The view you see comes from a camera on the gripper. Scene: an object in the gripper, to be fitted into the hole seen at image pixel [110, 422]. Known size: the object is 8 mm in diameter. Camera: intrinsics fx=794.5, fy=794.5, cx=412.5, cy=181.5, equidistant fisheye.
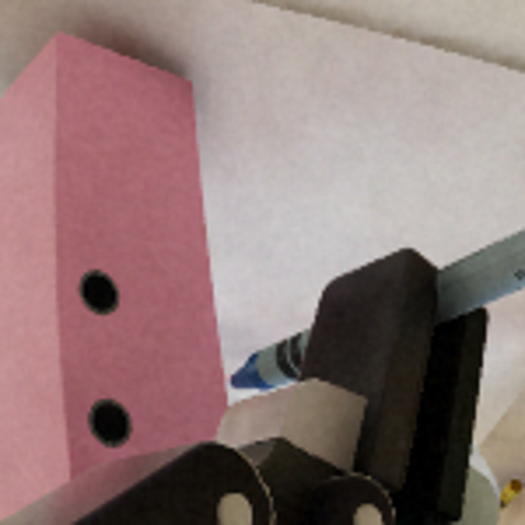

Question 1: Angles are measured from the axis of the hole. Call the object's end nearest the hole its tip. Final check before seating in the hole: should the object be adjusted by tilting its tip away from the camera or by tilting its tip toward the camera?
It should be adjusted by tilting its tip 3° toward the camera.
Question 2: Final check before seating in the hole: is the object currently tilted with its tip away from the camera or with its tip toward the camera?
It is tilted with its tip 3° away from the camera.
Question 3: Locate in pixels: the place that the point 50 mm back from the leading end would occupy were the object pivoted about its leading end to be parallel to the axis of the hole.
[425, 302]
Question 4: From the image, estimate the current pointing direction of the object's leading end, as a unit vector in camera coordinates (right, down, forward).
[-0.74, 0.41, 0.54]
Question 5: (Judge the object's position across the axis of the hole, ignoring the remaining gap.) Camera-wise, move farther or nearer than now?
Nearer
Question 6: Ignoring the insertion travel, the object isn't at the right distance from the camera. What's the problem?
It's too far from the camera.
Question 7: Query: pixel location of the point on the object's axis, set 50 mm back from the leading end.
[417, 305]
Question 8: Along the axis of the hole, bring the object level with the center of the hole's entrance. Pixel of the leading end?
[154, 414]
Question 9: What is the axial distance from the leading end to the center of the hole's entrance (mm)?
29.3 mm
